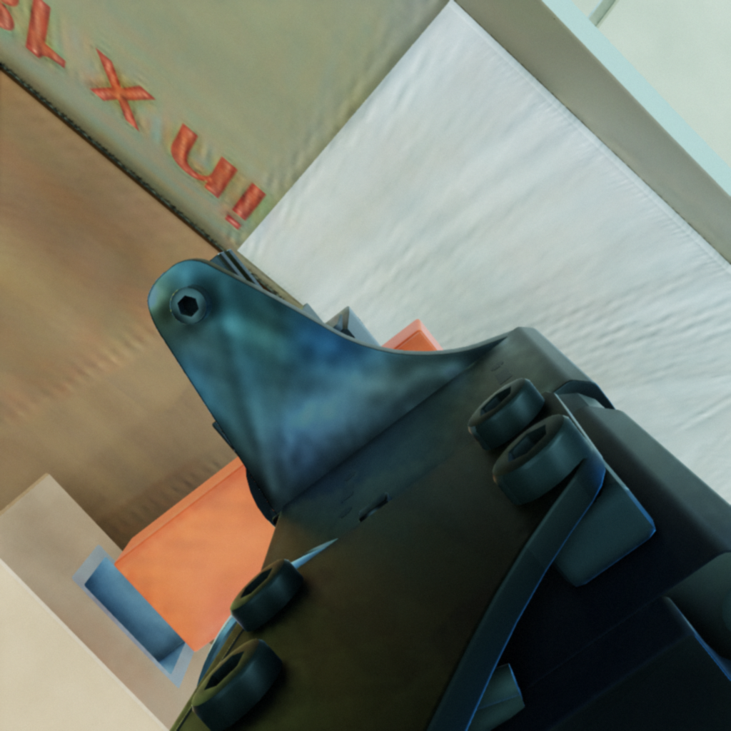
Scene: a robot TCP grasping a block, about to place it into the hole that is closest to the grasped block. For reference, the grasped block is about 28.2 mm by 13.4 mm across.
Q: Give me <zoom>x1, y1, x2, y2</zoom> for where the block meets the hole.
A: <zoom>50, 451, 330, 731</zoom>
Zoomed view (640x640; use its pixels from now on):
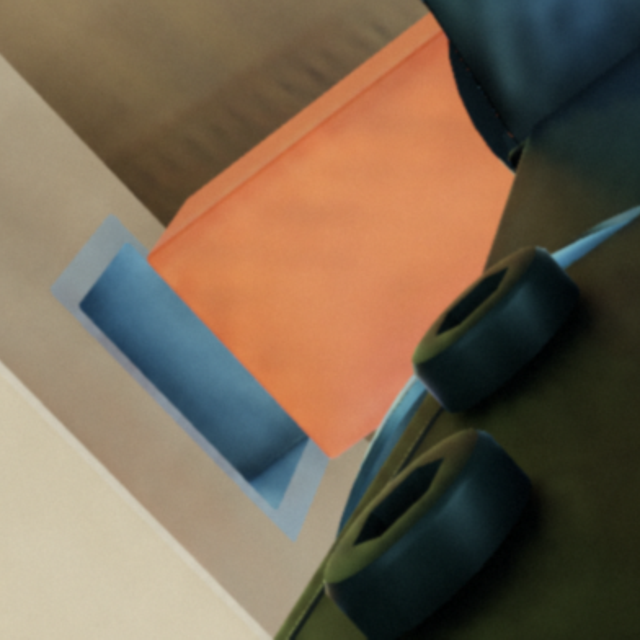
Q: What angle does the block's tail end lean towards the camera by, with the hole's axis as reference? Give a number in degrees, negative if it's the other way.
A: 0.6
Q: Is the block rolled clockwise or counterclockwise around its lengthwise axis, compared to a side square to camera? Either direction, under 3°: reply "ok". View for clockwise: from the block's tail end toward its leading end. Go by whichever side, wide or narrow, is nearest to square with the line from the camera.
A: Counterclockwise
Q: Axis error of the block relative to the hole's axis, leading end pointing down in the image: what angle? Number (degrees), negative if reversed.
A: -1.5
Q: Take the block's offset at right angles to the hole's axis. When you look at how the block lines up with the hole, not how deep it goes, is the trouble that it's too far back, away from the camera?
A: No
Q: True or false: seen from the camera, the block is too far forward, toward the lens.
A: True
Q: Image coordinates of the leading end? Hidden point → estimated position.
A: (255, 329)
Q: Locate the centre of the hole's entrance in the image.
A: (199, 372)
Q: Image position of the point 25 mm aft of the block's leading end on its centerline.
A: (439, 191)
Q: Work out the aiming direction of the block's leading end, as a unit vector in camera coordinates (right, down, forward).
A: [-0.78, 0.60, 0.17]
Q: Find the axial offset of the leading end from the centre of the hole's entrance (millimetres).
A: 10.6 mm
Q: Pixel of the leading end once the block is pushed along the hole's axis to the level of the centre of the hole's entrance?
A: (181, 388)
